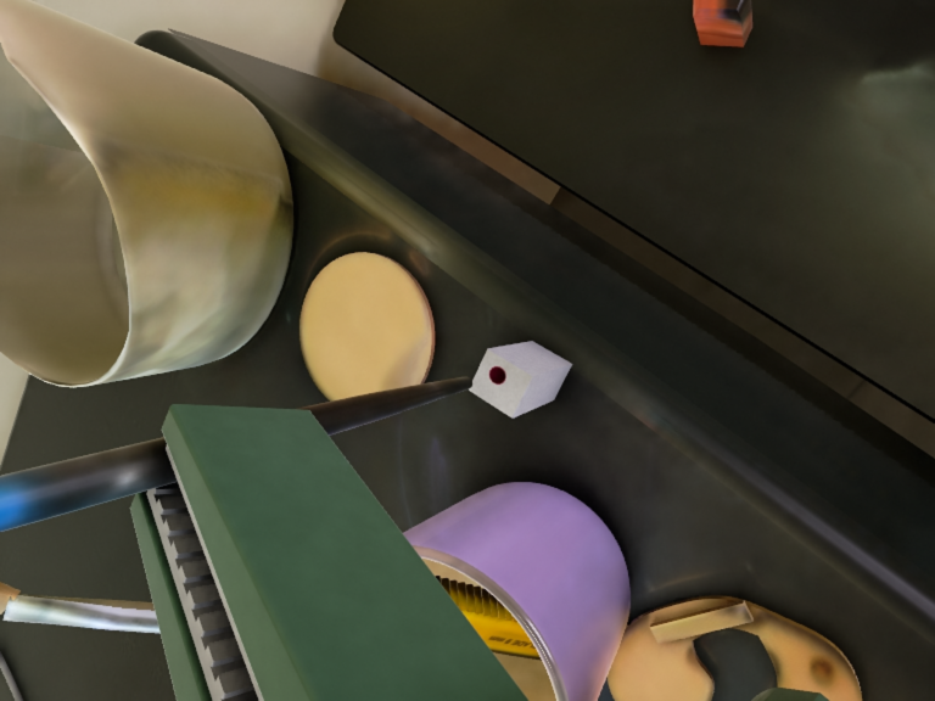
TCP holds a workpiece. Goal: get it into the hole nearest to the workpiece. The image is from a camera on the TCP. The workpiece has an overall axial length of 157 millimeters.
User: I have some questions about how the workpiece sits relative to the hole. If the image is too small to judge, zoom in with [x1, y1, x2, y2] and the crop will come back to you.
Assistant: [420, 320, 570, 470]
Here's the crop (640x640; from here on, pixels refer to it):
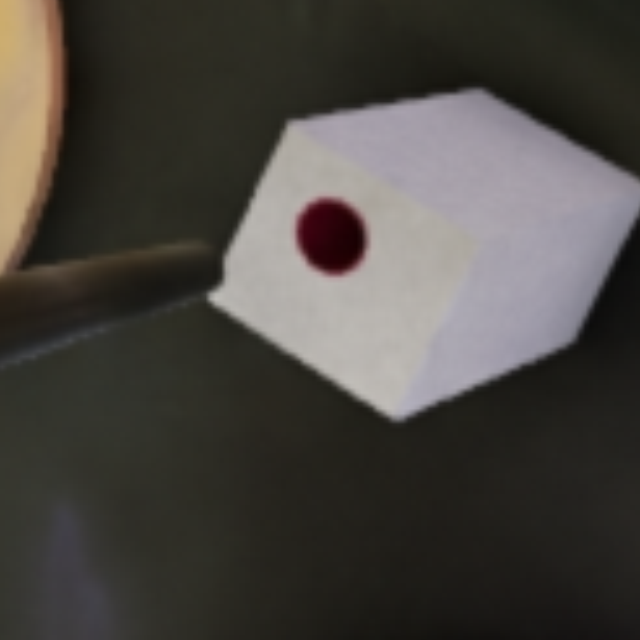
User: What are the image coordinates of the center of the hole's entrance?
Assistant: (331, 236)
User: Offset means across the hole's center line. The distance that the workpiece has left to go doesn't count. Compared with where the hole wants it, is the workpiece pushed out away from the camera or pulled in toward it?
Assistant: Pulled in
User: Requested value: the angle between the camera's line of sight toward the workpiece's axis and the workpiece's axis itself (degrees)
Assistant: 29 deg
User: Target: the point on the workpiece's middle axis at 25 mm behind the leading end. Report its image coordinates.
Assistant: (17, 315)
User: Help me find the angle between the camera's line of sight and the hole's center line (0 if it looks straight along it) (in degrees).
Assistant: 26 deg
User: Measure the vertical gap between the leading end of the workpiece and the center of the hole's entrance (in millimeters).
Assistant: 33.6 mm
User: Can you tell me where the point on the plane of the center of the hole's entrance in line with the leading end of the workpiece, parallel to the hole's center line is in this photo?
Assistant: (398, 215)
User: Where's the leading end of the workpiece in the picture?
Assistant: (205, 266)
